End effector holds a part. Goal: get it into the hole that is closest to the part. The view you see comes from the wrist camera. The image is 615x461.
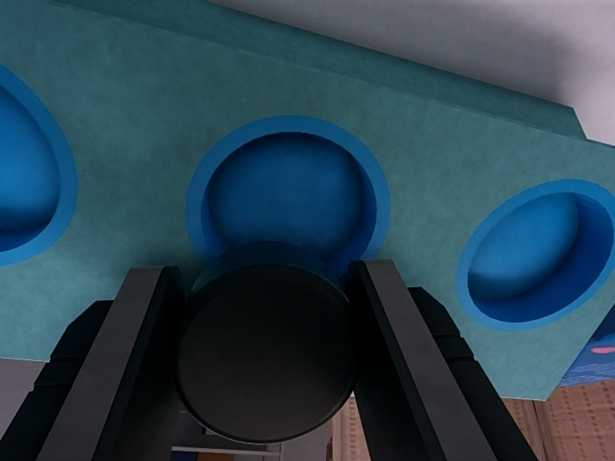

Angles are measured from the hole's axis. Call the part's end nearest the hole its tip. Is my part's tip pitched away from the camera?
Yes.
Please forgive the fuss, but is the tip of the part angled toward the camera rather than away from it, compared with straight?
No
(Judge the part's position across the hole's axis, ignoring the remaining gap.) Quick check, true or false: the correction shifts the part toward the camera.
True
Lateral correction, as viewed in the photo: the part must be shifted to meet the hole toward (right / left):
Right
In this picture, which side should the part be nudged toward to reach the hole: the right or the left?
It should be nudged toward the right.
